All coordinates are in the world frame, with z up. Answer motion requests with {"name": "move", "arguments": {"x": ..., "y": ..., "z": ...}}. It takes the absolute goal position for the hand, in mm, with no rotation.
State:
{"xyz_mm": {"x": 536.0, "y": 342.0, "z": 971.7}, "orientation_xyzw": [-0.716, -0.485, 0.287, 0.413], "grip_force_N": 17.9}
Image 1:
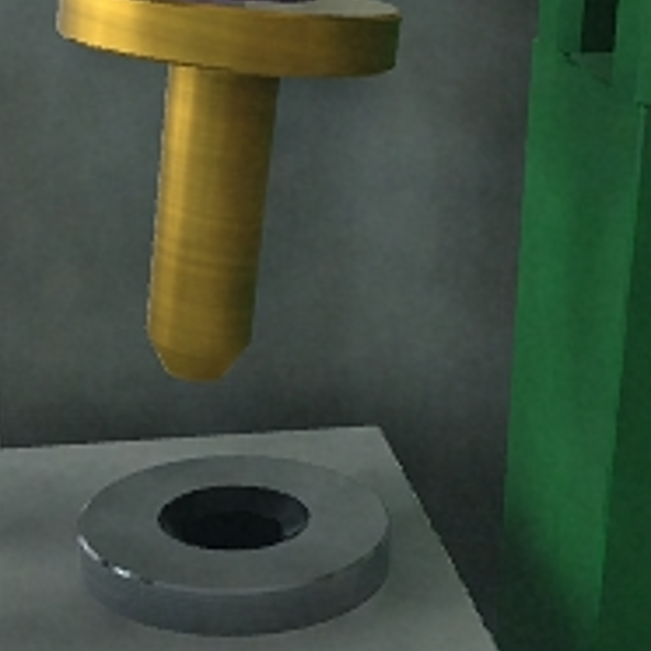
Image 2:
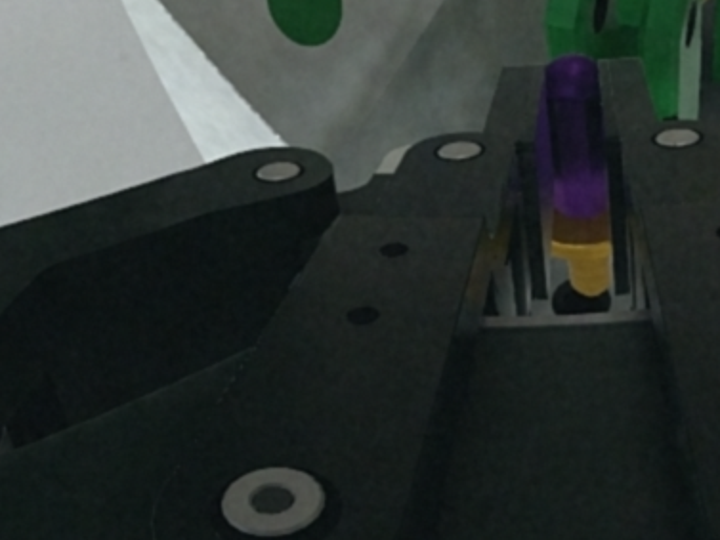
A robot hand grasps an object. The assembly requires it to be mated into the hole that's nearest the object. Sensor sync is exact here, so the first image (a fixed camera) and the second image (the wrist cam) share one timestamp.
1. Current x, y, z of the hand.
{"x": 536.0, "y": 342.0, "z": 971.7}
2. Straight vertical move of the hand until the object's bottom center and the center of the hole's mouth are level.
{"name": "move", "arguments": {"x": 536.0, "y": 342.0, "z": 957.2}}
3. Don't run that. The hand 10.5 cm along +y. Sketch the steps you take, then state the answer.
Now at {"x": 536.0, "y": 342.0, "z": 971.7}
Move by {"x": 0.0, "y": 105.0, "z": 0.0}
x: 536.0 + 0.0 = 536.0
y: 342.0 + 105.0 = 447.0
z: 971.7 + 0.0 = 971.7
So: {"name": "move", "arguments": {"x": 536.0, "y": 447.0, "z": 971.7}}
